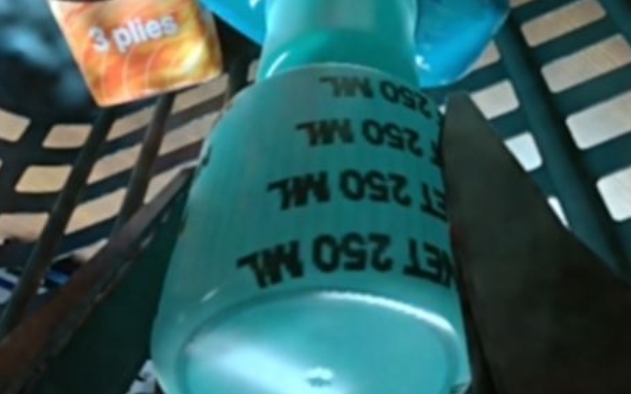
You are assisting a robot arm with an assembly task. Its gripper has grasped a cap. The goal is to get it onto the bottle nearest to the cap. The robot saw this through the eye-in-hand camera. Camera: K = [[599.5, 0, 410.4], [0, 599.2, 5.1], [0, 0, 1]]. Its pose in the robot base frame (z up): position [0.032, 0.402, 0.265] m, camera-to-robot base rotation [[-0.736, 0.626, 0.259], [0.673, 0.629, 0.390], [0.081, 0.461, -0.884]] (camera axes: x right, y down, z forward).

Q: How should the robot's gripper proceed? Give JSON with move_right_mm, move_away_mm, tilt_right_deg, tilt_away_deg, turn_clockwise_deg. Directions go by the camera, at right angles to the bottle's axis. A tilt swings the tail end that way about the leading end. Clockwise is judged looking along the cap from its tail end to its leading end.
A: {"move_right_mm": 0.2, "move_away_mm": -2.6, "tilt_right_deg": 1, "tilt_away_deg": -2, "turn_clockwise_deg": 0}
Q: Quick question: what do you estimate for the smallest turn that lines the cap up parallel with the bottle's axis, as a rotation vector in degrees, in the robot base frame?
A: [1, -2, 0]
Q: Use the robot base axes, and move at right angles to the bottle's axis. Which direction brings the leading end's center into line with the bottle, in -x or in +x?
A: -x
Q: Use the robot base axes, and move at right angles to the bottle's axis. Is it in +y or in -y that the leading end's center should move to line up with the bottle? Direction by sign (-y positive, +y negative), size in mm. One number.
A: 1.6
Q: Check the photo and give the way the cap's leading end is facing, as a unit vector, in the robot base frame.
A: [-0.04, -0.02, -1.00]
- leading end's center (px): [334, 159]
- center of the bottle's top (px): [338, 106]
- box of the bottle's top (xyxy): [252, 34, 421, 170]
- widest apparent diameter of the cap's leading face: 250 px
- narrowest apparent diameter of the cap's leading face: 185 px
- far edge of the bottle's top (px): [335, 170]
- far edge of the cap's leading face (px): [330, 242]
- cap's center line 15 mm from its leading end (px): [327, 255]
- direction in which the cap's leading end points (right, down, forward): [-0.06, -0.49, 0.87]
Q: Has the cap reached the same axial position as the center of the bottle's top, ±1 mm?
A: no
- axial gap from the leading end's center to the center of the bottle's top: 8.1 mm
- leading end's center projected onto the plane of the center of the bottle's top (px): [335, 121]
